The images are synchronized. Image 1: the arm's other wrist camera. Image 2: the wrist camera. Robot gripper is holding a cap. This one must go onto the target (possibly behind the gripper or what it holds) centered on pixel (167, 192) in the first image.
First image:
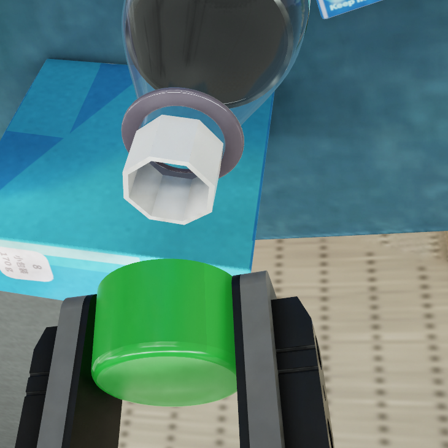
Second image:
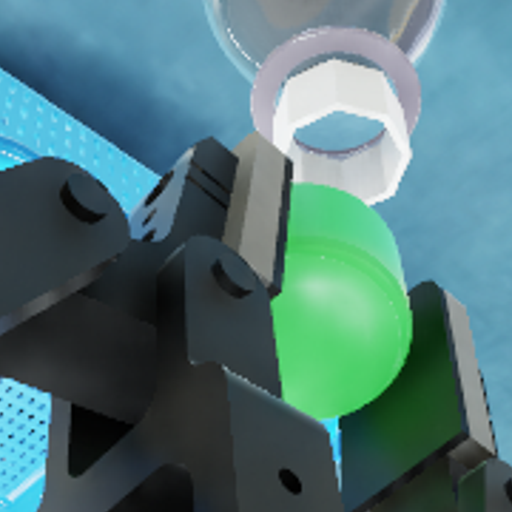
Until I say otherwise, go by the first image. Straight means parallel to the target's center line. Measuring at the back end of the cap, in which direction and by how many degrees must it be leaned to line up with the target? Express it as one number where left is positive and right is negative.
+11°
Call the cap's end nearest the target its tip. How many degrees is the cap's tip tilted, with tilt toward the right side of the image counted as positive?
-11°
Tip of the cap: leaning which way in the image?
Left
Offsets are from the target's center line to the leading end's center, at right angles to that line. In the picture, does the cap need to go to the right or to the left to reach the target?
It needs to go to the left.
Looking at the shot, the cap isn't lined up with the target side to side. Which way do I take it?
Left
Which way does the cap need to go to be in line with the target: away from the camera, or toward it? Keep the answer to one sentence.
It needs to go away from the camera.
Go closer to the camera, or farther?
Farther.
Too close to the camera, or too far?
Too close.
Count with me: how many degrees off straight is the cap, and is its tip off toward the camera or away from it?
4 degrees, toward the camera.
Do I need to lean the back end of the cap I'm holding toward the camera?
Yes.
